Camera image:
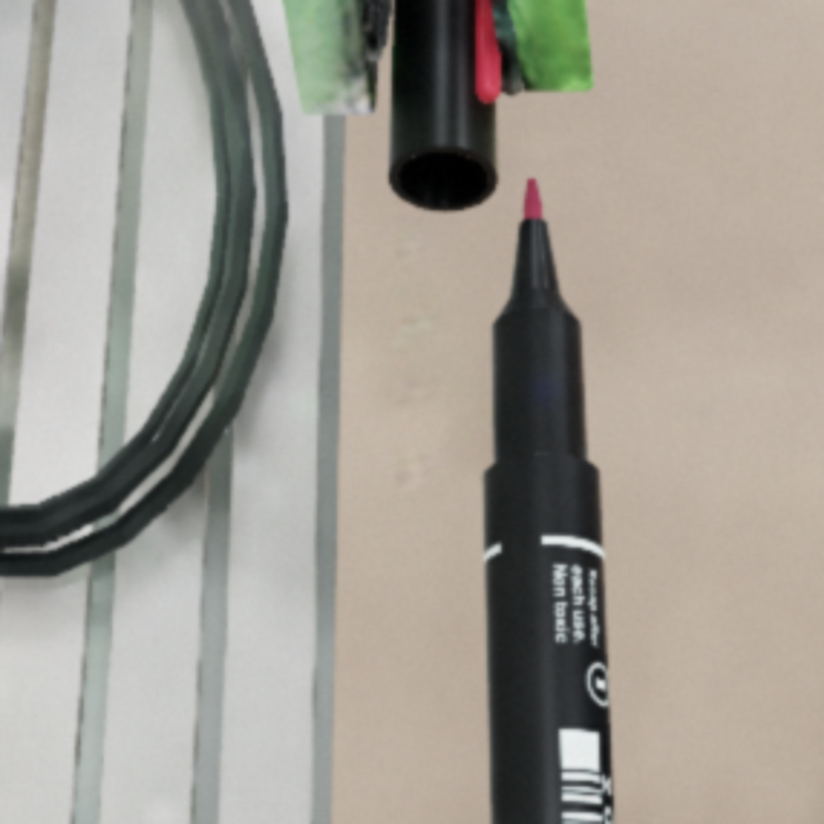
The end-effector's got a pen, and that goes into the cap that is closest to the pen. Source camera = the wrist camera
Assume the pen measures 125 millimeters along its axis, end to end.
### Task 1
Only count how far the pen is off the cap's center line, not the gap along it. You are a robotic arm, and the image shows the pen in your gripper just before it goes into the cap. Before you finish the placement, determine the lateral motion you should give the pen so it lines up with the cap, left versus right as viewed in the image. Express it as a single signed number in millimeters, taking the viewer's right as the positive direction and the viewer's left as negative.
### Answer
-8.7 mm

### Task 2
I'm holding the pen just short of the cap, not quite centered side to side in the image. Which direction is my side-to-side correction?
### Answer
Leftward.

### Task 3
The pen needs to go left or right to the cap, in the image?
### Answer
Left

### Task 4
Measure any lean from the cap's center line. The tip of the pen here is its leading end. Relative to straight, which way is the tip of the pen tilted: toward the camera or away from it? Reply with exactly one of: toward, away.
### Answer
toward

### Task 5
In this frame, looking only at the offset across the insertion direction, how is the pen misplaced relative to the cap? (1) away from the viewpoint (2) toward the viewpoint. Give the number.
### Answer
2

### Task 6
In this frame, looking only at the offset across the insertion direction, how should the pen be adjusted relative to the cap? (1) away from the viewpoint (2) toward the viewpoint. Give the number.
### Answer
1
